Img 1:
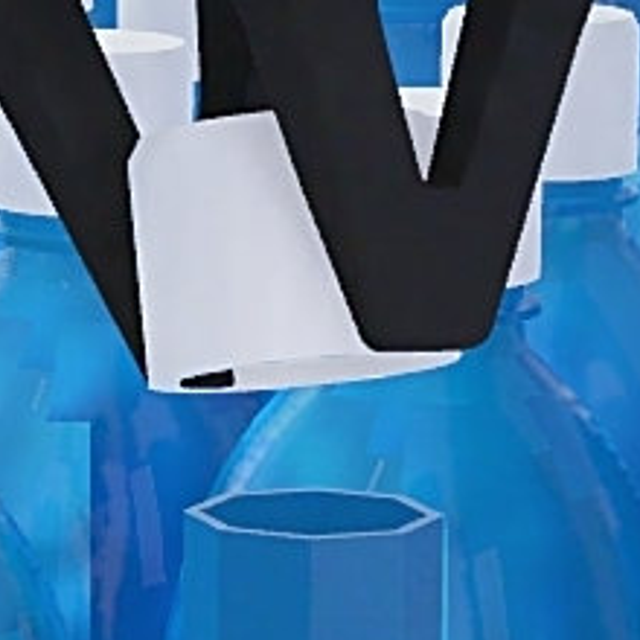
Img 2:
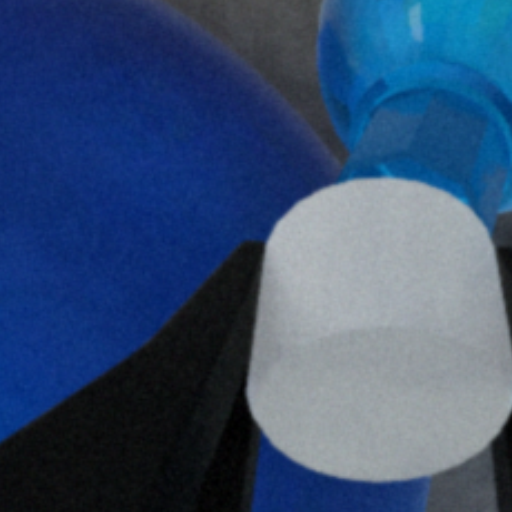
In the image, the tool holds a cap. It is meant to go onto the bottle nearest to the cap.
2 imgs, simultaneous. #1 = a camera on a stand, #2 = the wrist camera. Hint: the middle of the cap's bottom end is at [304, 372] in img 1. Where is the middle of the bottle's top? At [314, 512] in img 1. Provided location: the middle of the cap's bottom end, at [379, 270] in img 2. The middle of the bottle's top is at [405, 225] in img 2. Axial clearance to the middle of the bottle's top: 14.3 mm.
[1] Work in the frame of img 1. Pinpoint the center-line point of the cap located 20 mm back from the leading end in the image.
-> [285, 169]
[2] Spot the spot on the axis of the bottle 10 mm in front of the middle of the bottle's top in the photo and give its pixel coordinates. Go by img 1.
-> [315, 413]
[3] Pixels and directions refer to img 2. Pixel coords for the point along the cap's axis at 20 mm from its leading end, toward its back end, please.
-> [382, 386]
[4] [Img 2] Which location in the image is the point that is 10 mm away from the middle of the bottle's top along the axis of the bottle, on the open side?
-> [388, 263]
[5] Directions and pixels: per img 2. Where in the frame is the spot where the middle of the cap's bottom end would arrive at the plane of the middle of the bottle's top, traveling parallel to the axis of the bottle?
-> [403, 214]
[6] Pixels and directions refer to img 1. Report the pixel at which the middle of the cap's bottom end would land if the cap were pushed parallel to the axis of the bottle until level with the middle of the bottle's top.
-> [302, 515]
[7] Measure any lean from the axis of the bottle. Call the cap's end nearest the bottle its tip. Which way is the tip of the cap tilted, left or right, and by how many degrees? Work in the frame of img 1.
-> Right, 6 degrees
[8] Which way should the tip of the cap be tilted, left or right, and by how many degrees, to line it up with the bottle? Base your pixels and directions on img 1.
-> Left, 6 degrees
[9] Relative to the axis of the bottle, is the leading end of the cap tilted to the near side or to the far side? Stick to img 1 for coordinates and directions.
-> Near side
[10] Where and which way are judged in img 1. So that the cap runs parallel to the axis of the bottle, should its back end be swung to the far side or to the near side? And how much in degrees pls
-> Near side, 16 degrees
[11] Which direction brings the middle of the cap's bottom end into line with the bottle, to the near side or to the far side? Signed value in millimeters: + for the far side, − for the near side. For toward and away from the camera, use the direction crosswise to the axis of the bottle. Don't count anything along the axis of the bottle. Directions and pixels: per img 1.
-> 1
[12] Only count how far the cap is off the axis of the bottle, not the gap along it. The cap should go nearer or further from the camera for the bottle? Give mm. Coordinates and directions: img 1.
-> Further, 1 mm.
